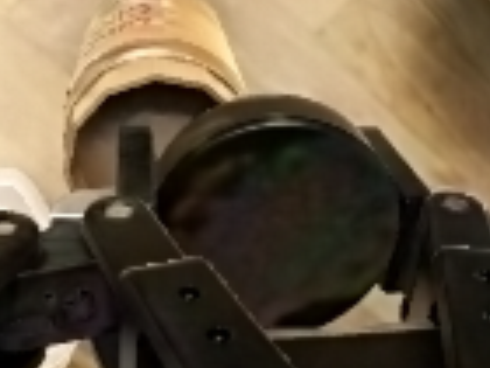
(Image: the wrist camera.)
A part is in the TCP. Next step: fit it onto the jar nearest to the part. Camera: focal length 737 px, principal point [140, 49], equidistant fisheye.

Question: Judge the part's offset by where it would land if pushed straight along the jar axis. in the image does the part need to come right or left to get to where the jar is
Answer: left

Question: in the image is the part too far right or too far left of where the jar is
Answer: too far right

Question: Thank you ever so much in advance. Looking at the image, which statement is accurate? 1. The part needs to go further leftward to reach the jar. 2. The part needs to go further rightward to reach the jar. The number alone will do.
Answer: 1

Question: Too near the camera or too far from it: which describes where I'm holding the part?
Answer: Too far from it.

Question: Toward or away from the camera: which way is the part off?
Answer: Away from the camera
